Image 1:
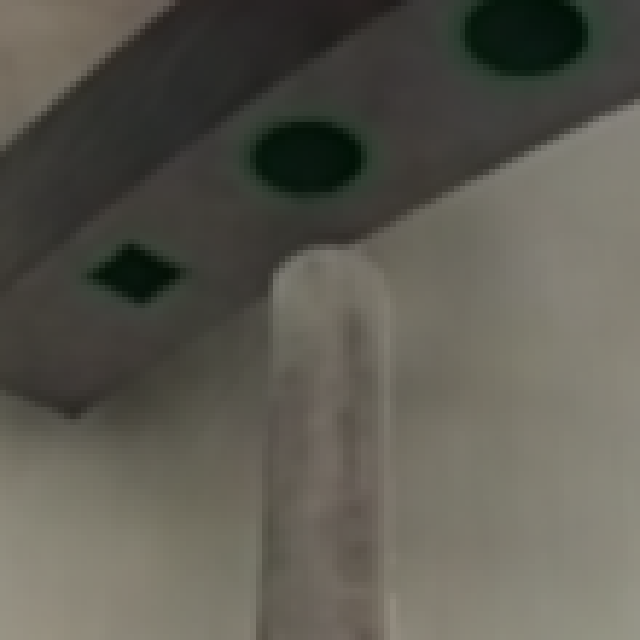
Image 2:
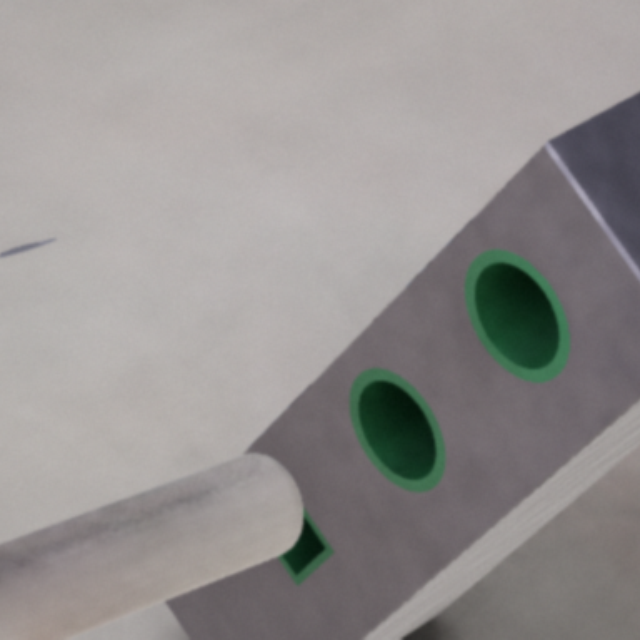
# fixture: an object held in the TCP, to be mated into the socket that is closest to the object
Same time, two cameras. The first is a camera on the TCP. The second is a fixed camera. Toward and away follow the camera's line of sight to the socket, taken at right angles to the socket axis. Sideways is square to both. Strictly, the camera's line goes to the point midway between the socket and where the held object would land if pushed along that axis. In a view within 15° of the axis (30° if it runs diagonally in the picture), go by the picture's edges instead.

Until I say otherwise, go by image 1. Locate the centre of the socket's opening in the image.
[307, 158]

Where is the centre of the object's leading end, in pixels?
[329, 278]

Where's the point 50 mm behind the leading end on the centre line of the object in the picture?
[324, 575]

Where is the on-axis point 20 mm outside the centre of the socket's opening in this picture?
[306, 257]

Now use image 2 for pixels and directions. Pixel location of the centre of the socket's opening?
[397, 430]

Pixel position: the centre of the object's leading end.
[276, 499]

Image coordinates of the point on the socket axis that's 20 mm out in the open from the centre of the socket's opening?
[294, 490]

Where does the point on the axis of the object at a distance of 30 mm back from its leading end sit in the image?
[104, 564]

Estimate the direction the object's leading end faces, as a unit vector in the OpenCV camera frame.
[0.70, -0.23, 0.67]

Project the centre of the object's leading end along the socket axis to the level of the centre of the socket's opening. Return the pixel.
[410, 420]

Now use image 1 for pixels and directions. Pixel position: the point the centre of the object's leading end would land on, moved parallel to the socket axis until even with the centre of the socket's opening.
[330, 146]

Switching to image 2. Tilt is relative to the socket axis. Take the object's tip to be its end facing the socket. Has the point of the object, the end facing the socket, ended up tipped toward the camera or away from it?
Away from it

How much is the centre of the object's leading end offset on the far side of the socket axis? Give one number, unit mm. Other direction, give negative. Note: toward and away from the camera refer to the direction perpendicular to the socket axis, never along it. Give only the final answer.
-4

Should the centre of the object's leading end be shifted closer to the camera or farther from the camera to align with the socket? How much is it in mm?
Farther, 4 mm

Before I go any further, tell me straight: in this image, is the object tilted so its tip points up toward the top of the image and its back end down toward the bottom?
No

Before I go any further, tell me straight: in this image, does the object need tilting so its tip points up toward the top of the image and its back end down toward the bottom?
Yes

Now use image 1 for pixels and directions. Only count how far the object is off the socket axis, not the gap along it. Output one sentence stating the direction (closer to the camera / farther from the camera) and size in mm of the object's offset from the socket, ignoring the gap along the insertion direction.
The object is 3 mm closer to the camera.
